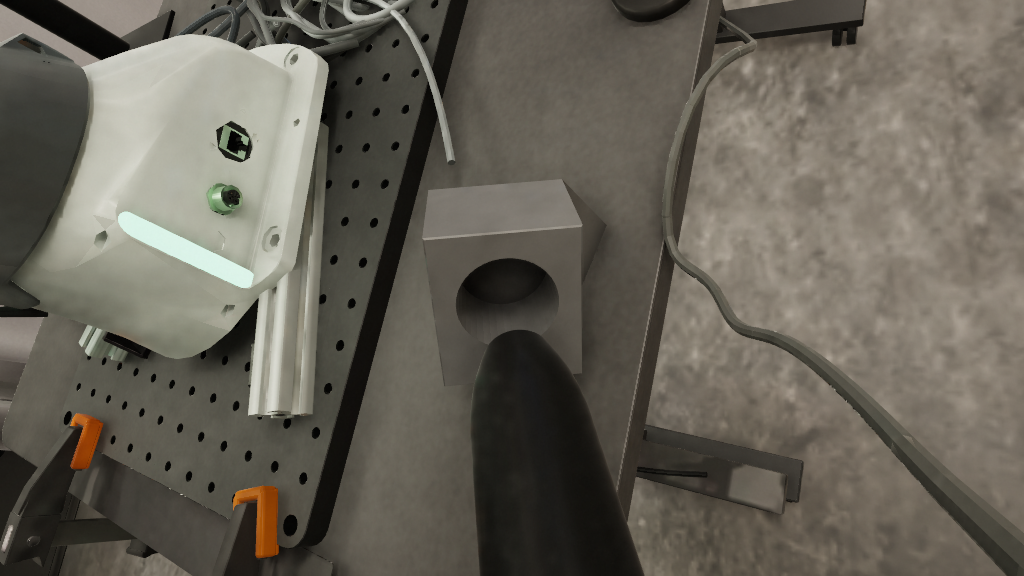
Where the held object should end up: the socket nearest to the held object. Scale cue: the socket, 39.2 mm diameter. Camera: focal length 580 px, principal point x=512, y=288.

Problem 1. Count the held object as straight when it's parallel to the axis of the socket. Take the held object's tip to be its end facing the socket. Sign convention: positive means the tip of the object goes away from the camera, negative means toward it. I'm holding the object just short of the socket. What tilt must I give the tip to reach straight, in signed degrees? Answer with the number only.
2
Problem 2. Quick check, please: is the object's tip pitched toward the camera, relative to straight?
Yes
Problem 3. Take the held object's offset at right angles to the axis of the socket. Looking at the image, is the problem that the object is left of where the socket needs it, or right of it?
It's right of it.
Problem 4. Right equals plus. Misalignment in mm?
0.8 mm
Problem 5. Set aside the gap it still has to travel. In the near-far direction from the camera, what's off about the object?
It's too far from the camera.
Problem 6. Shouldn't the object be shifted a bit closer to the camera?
Yes
